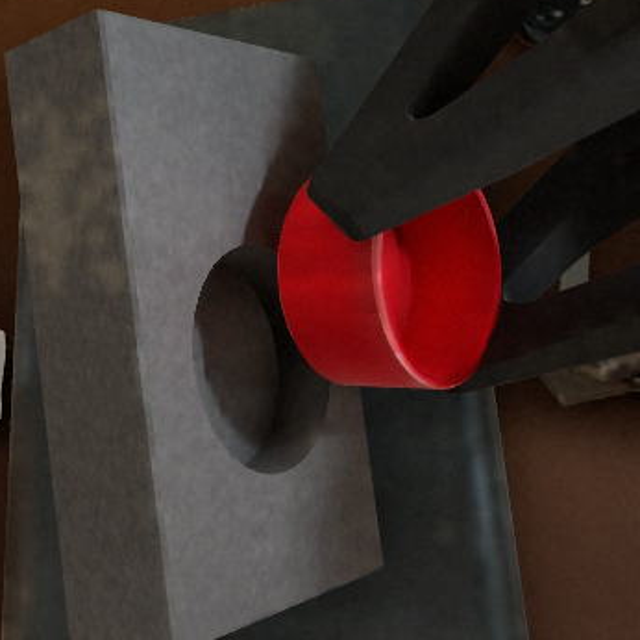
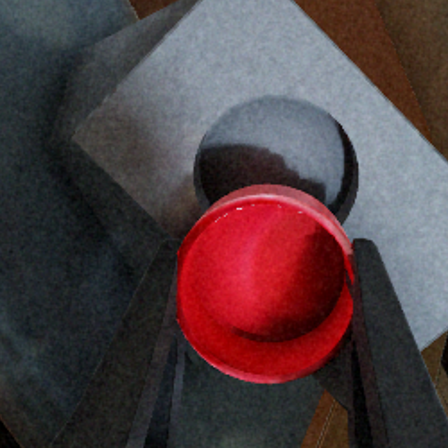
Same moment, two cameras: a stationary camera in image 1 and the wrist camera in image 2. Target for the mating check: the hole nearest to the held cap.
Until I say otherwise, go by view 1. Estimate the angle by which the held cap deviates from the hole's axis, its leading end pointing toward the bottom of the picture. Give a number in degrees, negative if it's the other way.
-4

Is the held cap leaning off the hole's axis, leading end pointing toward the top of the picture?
Yes

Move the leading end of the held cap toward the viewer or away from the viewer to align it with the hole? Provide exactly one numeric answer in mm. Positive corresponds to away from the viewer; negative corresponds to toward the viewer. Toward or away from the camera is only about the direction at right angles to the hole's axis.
-11.7

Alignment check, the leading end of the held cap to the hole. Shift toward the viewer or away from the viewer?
Toward

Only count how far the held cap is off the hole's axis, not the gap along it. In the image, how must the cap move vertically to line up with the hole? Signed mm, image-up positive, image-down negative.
-9.8 mm

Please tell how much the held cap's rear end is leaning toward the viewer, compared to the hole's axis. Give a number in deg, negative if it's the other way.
4
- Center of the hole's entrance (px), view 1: [266, 357]
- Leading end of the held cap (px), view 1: [341, 276]
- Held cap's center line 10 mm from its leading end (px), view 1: [405, 271]
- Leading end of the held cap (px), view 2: [268, 265]
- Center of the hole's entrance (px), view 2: [275, 177]
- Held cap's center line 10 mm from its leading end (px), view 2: [267, 281]
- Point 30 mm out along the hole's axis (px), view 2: [273, 224]
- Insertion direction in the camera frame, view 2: [0.09, -0.18, 0.98]
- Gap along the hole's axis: 6.3 mm
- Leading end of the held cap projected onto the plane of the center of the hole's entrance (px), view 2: [269, 253]
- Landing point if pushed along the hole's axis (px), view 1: [303, 282]

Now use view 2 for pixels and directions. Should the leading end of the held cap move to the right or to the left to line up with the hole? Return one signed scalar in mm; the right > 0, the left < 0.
0.6

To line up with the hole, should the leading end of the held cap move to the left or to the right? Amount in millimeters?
0.6 mm right
